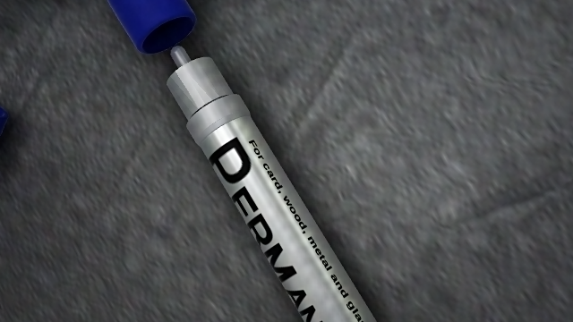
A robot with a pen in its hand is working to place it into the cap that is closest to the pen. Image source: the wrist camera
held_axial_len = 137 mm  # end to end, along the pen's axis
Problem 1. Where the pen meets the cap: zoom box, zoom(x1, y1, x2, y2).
zoom(40, 0, 290, 250)
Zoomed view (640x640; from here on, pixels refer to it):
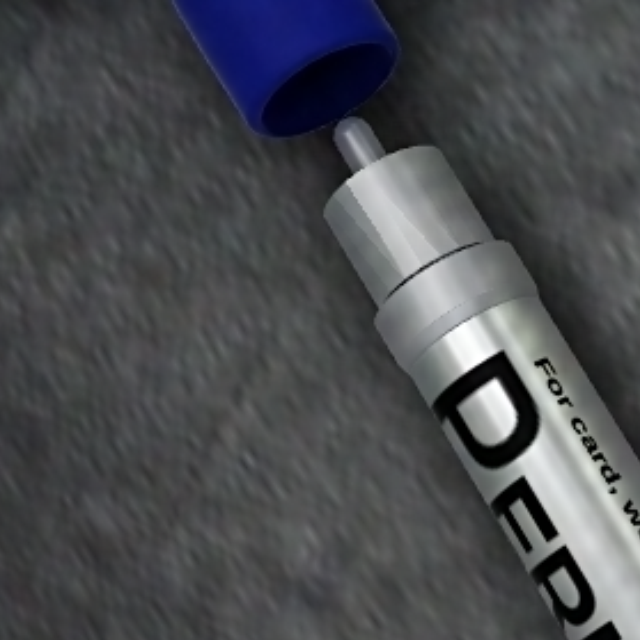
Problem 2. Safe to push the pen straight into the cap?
No. Move the pen 1.6 mm closer to the camera. Then slide it straight in.
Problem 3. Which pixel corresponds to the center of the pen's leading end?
[344, 120]
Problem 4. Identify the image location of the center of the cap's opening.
[327, 90]
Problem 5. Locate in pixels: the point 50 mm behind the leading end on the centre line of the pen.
[610, 560]
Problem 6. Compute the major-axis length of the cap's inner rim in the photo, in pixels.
148 px
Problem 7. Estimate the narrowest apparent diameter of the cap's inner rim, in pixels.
61 px
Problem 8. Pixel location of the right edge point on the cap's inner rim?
[391, 51]
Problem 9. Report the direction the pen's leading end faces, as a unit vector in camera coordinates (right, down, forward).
[-0.52, -0.84, 0.16]
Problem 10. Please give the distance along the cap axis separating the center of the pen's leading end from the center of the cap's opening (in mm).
2.8 mm
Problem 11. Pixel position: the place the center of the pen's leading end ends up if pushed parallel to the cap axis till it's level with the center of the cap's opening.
[329, 97]
